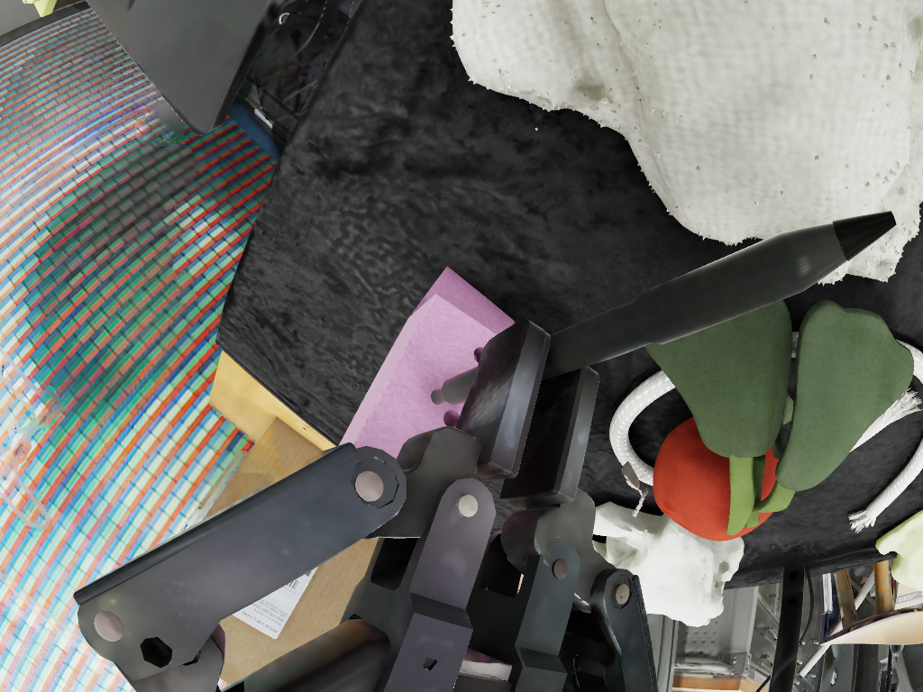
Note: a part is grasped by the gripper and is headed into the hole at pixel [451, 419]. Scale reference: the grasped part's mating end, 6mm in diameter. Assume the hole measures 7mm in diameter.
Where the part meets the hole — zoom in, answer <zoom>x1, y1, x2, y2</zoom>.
<zoom>390, 340, 490, 440</zoom>
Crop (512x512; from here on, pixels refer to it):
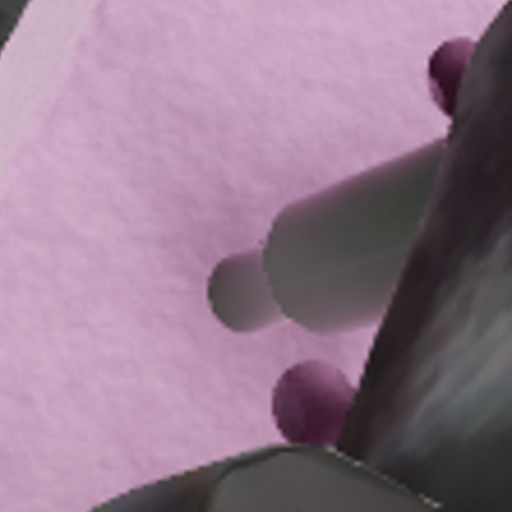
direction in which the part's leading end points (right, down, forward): [-0.48, 0.26, 0.84]
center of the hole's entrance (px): (315, 406)
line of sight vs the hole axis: 25°
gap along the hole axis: 3 mm
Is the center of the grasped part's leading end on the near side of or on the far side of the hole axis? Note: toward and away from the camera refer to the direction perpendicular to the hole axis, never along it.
near side
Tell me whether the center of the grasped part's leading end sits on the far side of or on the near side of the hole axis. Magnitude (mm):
near side, 4 mm
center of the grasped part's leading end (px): (244, 293)
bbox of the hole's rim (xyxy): [271, 360, 358, 453]
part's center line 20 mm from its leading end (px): (380, 246)
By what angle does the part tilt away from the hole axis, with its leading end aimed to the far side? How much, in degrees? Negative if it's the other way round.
-4
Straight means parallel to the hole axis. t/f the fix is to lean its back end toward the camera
true
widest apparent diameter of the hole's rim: 95 px
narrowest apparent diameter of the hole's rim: 86 px
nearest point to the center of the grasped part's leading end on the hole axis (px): (330, 403)
